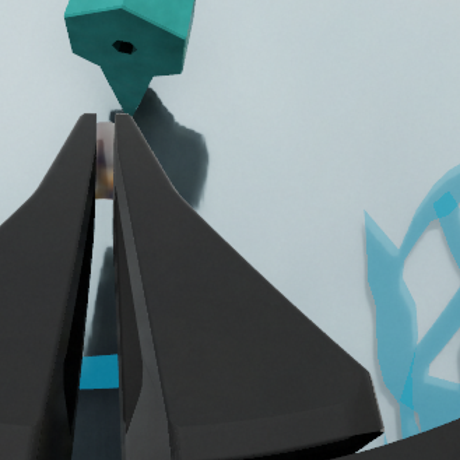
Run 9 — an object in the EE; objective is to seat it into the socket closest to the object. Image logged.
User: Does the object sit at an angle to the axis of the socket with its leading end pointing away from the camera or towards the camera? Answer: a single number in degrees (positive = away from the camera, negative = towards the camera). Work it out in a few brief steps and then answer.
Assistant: If it were straight, the object would be seen about 69° from end-on
It's seen about 78° from end-on
Its tail end leans 78 - 69 = 9° away from the camera, so its leading end points towards the camera
Final answer: -9
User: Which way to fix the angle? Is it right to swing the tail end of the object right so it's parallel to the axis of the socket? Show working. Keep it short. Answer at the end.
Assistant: Leading end at (105, 124)
10 mm back along its center line: (104, 168)
If it were straight, that would be at (93, 165)
The difference has a component of 11.9 px right
At about 4.68 px/mm, that's 11.9 / 4.68 = 2.5 mm
Its tail end leans asin(2.5 / 10) = 14° that way, so its leading end points left
Final answer: No
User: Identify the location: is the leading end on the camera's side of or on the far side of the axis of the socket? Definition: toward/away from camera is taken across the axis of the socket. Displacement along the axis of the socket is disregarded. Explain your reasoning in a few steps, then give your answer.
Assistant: Leading end at (105, 124), socket at (124, 47)
Gap along the axis ≈ 16.3 mm
Pushed straight in, it lands at (124, 61)
Its miss has a component of 14.0 px away from the camera
Scale that way ≈ 2.09 px/mm
Offset = 14.0 / 2.09 = 6.7 mm
Final answer: Far side
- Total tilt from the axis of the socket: 17°
